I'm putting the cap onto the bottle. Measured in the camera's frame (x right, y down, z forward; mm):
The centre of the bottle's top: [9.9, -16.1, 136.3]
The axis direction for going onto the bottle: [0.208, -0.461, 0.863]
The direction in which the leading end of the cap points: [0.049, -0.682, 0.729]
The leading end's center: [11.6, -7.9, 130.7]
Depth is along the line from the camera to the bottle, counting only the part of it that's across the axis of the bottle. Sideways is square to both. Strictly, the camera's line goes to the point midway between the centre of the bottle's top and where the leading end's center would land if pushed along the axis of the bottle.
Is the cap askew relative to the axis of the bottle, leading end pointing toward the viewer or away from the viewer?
toward

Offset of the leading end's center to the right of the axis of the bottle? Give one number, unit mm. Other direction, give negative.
4.6

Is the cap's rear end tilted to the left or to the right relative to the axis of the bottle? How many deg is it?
13° right

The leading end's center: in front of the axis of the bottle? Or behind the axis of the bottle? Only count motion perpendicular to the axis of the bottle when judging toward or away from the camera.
behind
